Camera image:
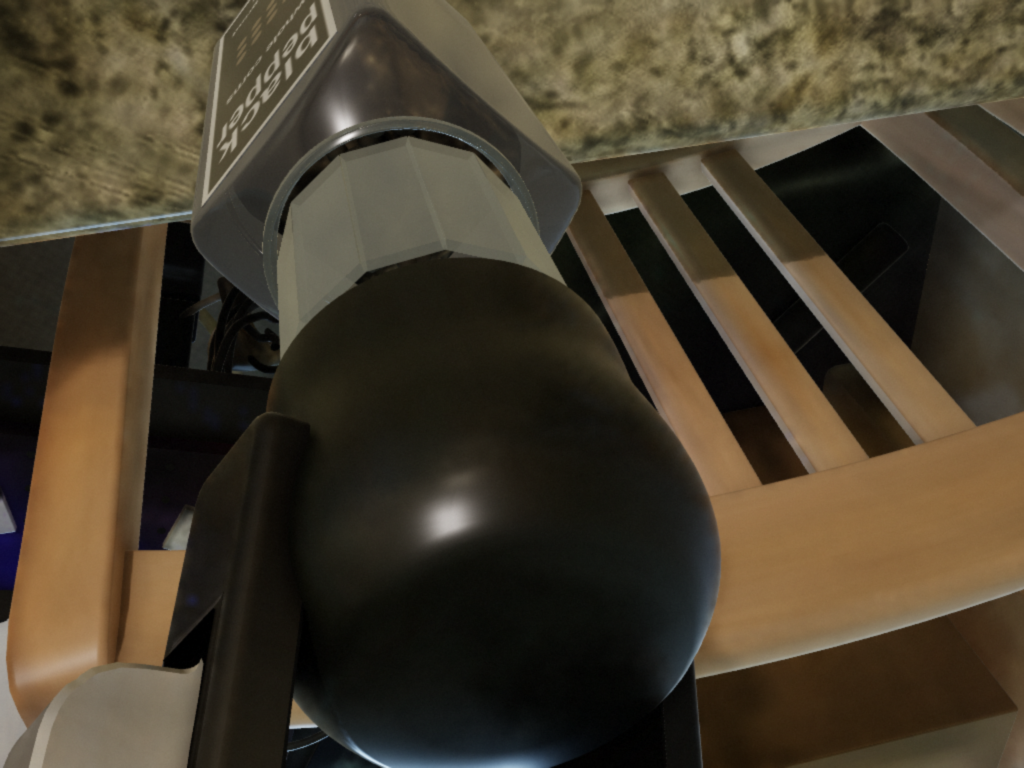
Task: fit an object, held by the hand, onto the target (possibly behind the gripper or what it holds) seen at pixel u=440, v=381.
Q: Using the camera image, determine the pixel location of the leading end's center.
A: [449, 414]

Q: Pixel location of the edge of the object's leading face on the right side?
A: [618, 366]

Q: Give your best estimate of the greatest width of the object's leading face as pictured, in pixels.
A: 359

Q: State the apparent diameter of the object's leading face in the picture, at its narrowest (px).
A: 277

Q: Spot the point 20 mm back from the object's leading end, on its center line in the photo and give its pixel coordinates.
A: [479, 521]

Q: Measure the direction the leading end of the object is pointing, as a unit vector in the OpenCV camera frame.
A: [-0.22, -0.59, 0.78]

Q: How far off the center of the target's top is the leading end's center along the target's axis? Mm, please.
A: 3.5 mm

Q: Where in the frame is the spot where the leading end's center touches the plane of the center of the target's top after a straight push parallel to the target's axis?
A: [444, 399]

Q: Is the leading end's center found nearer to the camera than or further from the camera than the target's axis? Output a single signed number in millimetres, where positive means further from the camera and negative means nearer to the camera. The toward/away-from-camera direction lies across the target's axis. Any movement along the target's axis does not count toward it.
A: 3.0

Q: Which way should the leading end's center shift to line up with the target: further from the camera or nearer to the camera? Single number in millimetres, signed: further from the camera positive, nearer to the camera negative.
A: -3.0

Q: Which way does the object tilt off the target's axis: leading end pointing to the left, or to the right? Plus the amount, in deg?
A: 0.0 degrees

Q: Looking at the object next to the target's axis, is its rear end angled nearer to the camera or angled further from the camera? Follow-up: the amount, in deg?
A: 2.9 degrees further

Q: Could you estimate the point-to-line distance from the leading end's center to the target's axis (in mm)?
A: 3.0
